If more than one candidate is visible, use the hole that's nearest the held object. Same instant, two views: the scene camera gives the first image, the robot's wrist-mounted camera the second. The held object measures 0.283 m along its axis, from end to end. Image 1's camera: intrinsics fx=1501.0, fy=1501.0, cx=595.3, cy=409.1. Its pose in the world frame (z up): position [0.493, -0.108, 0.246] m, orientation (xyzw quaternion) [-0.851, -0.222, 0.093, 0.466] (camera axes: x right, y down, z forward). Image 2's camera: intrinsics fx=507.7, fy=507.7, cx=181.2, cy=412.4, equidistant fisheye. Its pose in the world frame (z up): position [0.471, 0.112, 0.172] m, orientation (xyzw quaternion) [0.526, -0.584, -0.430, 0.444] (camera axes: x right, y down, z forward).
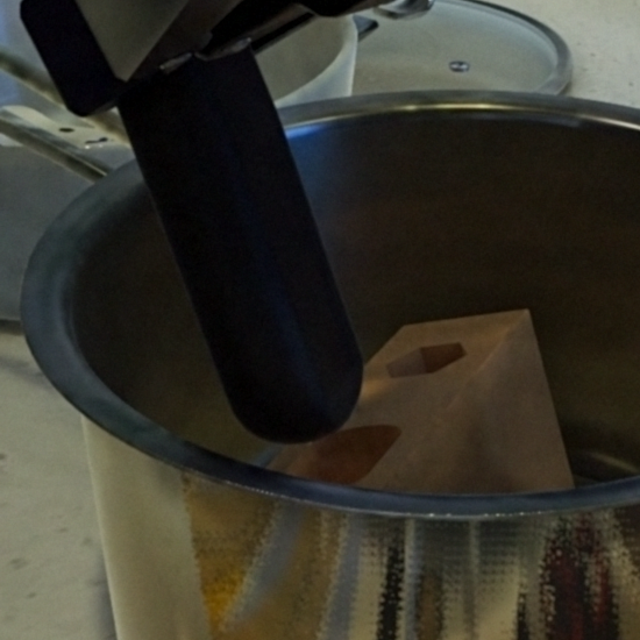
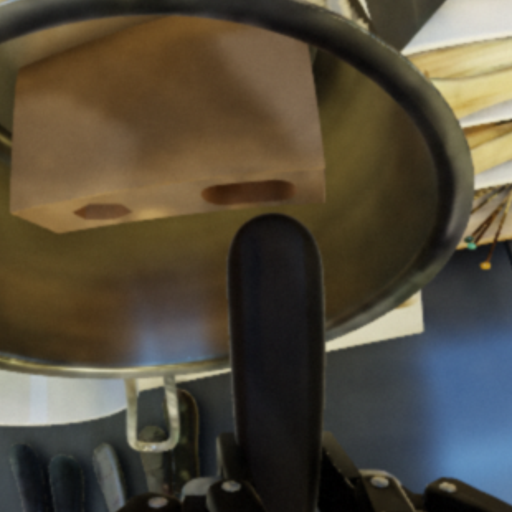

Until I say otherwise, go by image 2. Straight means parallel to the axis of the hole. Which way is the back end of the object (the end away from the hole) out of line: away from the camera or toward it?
Away from the camera
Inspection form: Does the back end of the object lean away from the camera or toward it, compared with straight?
The back end leans 4.1° away from the camera.
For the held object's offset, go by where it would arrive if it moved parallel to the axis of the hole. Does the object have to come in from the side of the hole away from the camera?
No
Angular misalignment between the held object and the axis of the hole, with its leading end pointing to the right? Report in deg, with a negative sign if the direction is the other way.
0.3
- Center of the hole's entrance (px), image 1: (338, 458)
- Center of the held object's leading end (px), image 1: (319, 436)
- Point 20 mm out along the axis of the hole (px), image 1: (308, 367)
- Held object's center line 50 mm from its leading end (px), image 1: (224, 193)
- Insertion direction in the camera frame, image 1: [0.22, 0.90, 0.37]
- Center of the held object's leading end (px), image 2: (271, 213)
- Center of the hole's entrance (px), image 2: (249, 193)
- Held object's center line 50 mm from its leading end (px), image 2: (278, 372)
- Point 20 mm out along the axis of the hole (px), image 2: (253, 252)
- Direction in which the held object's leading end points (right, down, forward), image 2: [-0.05, -0.98, -0.17]
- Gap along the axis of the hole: 8.1 mm
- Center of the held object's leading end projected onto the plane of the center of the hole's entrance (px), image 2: (269, 189)
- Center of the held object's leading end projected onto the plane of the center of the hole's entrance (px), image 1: (331, 473)
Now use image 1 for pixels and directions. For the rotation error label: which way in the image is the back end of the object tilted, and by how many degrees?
Left, 3.1°
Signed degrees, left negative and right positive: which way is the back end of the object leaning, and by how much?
-3.1°
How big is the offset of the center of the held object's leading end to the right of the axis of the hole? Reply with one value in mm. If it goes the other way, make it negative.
-2.2
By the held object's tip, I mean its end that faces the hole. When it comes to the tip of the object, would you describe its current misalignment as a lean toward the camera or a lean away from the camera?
Toward
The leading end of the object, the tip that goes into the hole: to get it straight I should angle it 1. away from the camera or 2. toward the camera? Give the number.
1
